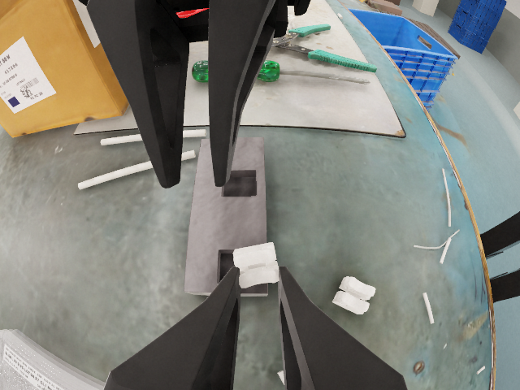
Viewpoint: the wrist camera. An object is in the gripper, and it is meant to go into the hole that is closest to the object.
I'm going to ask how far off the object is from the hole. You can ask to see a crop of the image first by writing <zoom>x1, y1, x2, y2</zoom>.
<zoom>180, 180, 320, 320</zoom>
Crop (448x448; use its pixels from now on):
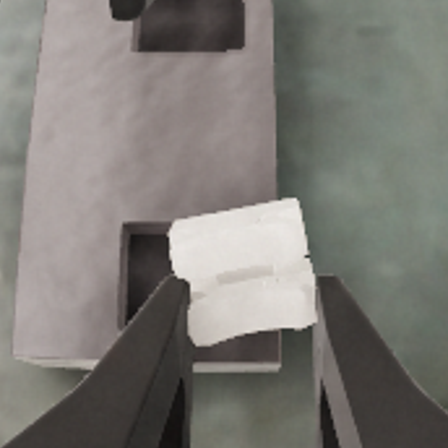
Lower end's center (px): (246, 261)
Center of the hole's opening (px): (181, 276)
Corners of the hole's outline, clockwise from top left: (121, 221), (245, 221), (246, 331), (117, 330)
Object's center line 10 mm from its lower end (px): (244, 279)
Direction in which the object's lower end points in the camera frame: [0.02, 0.02, 1.00]
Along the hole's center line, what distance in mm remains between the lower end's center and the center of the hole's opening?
Hard to tell when looking along the axis: about 0 to 10 mm. A side view would help.
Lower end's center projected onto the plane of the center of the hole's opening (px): (247, 270)
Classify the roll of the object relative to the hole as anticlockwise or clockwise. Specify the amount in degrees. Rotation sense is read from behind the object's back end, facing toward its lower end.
Anticlockwise, 11 degrees
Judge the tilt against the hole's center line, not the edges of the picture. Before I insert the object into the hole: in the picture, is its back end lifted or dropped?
Dropped
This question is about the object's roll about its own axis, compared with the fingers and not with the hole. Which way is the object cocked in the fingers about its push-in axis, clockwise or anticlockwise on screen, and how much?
anticlockwise, 11°
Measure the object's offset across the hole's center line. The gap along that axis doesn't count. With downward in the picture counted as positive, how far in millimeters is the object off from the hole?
-1.2 mm
